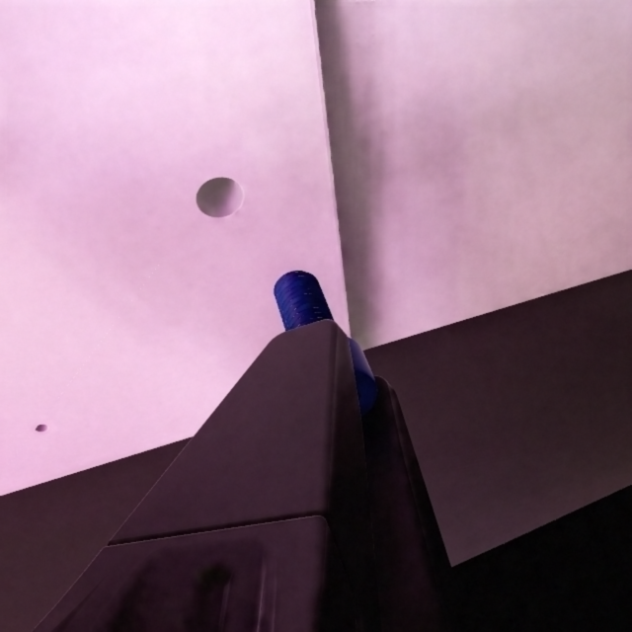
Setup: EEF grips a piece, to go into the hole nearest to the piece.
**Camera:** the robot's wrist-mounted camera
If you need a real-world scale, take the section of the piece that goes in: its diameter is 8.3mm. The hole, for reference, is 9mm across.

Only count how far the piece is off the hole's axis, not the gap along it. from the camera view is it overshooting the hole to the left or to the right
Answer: to the right

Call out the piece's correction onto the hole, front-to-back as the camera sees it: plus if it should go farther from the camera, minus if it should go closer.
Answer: -8.2 mm

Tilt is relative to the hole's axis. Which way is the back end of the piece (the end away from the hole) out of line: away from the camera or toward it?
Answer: Toward it
